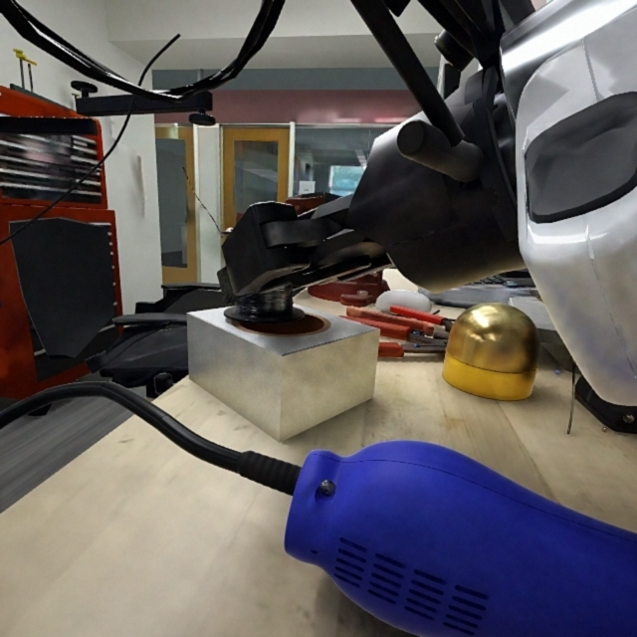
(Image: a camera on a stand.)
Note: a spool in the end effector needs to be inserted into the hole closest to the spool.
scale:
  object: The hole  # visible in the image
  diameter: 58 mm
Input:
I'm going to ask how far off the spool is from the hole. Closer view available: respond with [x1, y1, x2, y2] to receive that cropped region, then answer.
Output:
[100, 150, 390, 440]
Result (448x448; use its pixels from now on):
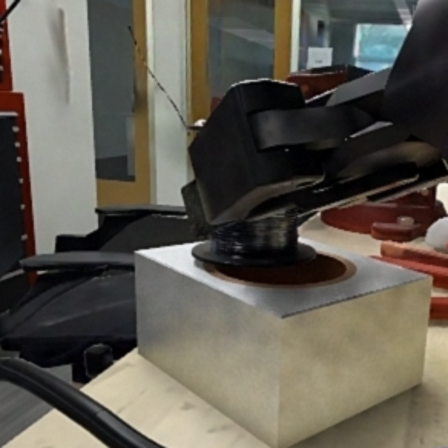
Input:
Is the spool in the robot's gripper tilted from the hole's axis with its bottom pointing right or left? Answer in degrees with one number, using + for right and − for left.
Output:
+1
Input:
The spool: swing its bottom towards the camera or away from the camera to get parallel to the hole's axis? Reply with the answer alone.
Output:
away
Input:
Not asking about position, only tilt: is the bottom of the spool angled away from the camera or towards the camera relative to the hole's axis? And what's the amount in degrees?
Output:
2° towards
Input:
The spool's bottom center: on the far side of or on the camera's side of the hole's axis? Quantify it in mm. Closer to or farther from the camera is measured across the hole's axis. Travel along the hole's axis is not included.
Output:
Can't tell exactly from this view: probably between 1.0 mm to the camera's side and 10.0 mm to the far side. I'd look again from closer, or from another side.
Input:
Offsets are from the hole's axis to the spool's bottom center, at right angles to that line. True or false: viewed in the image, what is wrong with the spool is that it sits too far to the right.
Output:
False
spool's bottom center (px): (254, 253)
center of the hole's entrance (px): (281, 264)
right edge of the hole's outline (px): (346, 266)
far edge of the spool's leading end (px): (256, 241)
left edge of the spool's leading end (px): (191, 252)
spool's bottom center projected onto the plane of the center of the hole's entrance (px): (254, 260)
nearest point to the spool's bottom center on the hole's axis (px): (281, 258)
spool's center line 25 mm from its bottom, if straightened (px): (255, 198)
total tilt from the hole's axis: 2°
